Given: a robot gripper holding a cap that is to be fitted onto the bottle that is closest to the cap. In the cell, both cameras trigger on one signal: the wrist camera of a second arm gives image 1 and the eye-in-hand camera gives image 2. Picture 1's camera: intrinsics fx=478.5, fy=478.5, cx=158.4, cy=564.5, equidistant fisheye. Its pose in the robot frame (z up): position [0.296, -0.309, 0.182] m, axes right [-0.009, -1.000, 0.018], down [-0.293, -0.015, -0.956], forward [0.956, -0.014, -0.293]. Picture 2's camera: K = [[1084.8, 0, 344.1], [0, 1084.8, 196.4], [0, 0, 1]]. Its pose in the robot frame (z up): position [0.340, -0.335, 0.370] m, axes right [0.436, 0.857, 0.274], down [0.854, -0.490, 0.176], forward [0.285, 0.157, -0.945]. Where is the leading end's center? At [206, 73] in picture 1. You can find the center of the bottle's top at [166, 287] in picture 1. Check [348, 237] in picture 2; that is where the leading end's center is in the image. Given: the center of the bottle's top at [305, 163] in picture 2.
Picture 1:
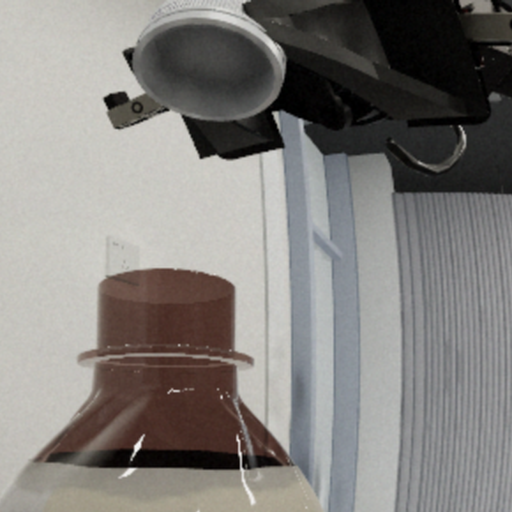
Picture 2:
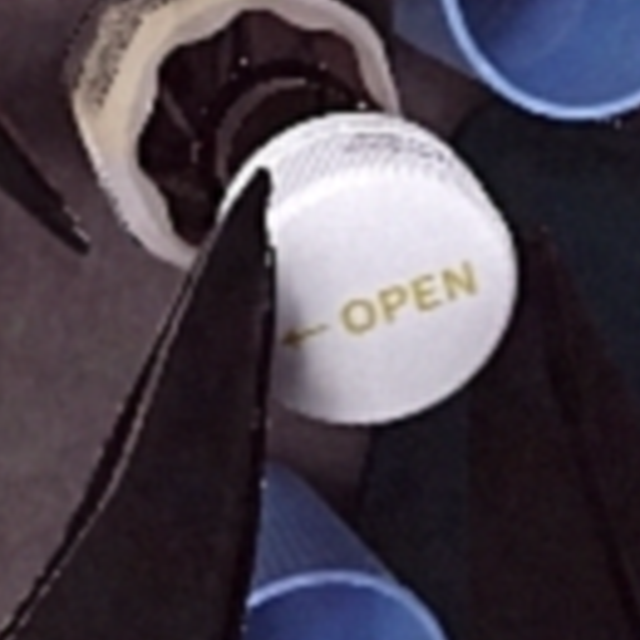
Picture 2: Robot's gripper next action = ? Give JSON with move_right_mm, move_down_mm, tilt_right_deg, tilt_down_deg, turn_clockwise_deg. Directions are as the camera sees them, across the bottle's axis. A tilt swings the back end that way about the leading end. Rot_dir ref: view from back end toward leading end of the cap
{"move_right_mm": 7.4, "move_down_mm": -0.7, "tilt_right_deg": 5, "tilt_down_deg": -14, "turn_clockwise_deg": 0}
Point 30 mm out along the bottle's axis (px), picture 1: [169, 150]
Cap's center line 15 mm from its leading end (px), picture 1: [217, 39]
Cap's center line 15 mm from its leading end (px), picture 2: [377, 305]
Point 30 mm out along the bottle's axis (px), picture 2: [360, 197]
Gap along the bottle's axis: 50.2 mm
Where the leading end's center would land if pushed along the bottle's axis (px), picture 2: [259, 169]
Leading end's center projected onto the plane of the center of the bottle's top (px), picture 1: [207, 285]
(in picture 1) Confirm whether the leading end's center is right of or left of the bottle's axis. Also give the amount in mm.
Right, 7.0 mm
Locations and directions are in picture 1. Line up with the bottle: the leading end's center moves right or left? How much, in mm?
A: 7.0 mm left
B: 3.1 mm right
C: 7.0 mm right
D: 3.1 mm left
A
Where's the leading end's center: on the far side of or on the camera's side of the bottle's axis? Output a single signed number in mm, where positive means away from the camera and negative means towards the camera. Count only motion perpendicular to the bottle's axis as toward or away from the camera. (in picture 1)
-2.3
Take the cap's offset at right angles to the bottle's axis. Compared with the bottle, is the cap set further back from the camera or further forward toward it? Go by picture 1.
Further forward
